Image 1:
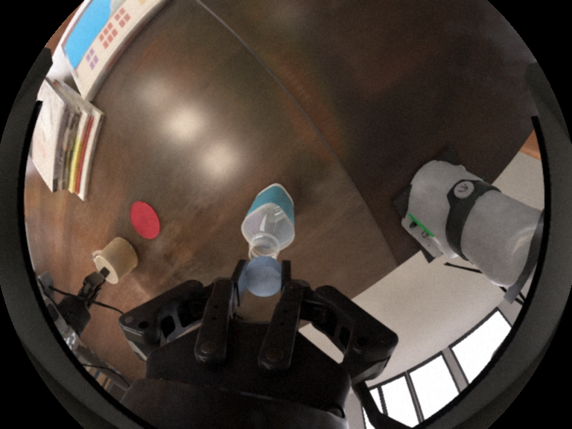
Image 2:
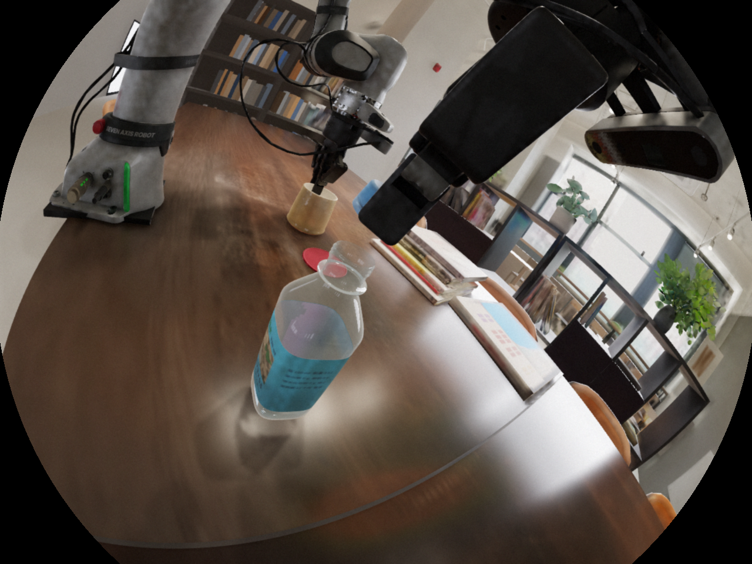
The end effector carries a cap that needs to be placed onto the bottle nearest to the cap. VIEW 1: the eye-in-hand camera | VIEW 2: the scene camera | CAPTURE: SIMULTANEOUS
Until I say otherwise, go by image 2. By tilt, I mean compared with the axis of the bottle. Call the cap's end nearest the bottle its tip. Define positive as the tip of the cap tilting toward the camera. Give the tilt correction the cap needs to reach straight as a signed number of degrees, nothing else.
3
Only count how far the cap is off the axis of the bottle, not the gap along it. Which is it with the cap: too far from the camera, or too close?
Too close to the camera, 4.8 mm.
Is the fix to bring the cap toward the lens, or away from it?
Away from the lens, 4.8 mm.
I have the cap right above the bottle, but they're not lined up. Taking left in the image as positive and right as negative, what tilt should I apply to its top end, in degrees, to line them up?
12°
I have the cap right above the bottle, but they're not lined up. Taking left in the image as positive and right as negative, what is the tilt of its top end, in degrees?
-12°
